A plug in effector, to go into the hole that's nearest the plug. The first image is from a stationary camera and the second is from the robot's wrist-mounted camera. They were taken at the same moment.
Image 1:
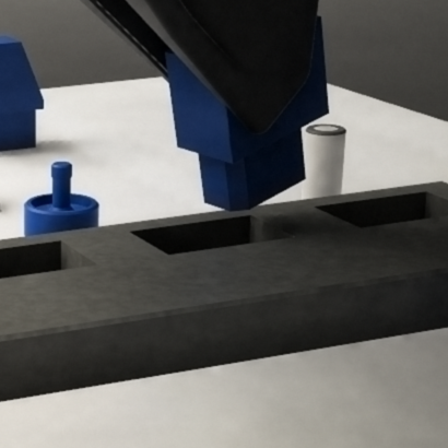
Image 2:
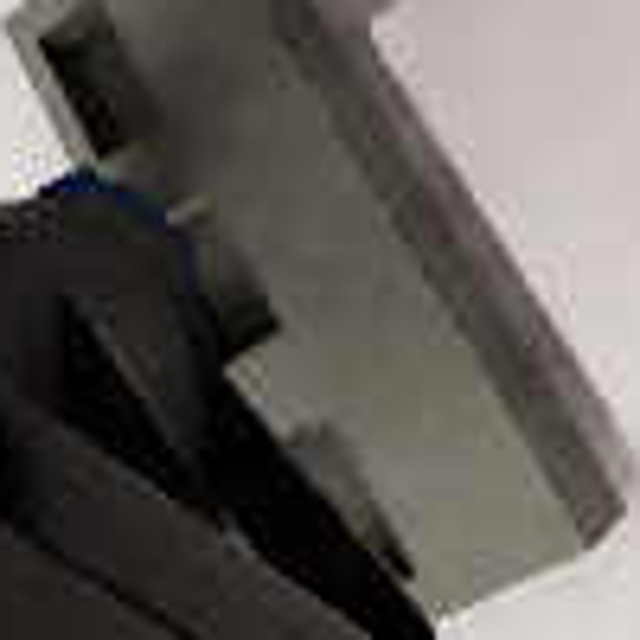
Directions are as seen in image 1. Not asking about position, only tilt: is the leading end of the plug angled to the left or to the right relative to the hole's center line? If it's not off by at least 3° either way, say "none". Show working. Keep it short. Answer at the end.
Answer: Leading end at (259, 188)
10 mm back along its center line: (253, 130)
If it were straight, that would be at (262, 126)
The difference has a component of 9.4 px to the left
At about 6.58 px/mm, that's 9.4 / 6.58 = 1.4 mm
Its rear end leans asin(1.4 / 10) = 8° that way, so its leading end points to the right
Final answer: Right

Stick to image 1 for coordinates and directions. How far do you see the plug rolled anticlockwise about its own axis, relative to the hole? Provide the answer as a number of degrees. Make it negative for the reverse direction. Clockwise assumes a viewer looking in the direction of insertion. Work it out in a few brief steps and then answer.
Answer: Across its leading end, its midline runs from (221, 208) to (295, 168)
Matched to the hole, that would run from (213, 204) to (304, 172)
So it's rolled about 14° anticlockwise
Final answer: 14

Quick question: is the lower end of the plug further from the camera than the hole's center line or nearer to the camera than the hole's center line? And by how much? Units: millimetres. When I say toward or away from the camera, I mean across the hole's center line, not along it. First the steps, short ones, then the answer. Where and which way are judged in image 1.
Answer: Image 1: leading end at (259, 188), hole at (211, 234)
Image 2: leading end at (141, 231), hole at (206, 280)
Let g be the gap along the axis, d the offset away from image 1's camera, and s the offset to the right in image 1
s ≈ 7.1 mm
In image 1 it looks 7.4 mm out along the axis: 0.96 g + 0.29 d = 7.4
In image 2 it looks 7.2 mm out along the axis: 0.48 g + 0.85 d - 0.22 s = 7.2
Solving: g = 5.5 mm, d = 7.2 mm
Final answer: 7.2 mm further

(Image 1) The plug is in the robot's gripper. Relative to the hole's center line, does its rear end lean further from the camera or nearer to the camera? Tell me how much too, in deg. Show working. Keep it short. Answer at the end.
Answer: If it were straight, the plug would be seen about 75° from end-on
It's seen about 64° from end-on
Its rear end leans 75 - 64 = 11° nearer to the camera, so its leading end points further from the camera
Final answer: 11° nearer

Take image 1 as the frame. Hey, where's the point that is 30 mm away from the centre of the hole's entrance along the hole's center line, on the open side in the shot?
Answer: (219, 41)

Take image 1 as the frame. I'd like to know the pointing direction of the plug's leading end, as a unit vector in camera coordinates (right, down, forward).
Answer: [0.20, 0.85, 0.48]

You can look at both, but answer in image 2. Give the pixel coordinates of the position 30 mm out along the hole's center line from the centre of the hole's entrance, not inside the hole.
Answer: (92, 307)

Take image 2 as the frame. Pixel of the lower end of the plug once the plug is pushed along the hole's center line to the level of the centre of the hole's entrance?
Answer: (161, 228)

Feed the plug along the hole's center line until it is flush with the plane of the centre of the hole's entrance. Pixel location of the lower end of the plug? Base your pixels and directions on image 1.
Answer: (257, 222)
